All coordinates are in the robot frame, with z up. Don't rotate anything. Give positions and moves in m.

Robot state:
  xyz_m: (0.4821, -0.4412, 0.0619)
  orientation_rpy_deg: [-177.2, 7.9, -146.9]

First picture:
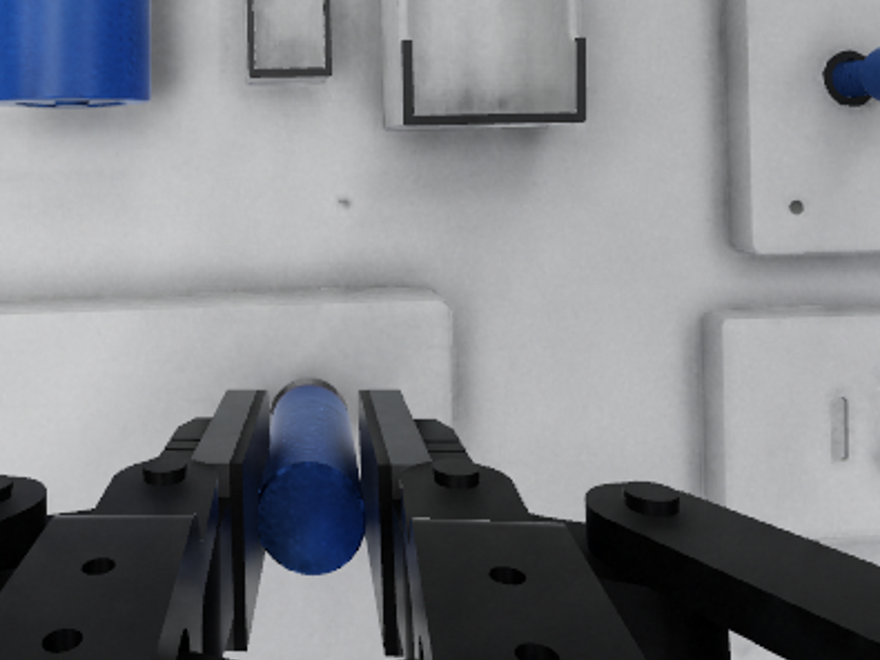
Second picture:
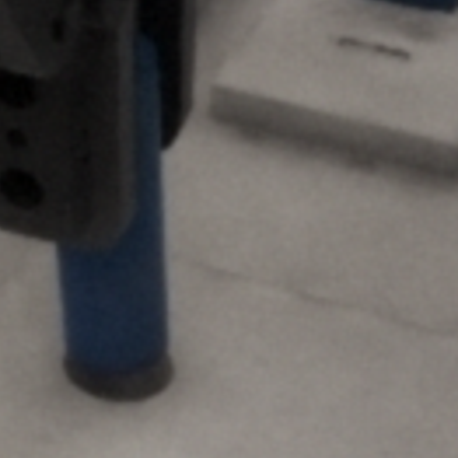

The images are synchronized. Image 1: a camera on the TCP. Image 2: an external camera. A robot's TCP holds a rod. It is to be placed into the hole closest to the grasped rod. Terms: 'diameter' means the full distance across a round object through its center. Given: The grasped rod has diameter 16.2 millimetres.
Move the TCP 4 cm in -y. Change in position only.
(0.0000, -0.0400, 0.0000)
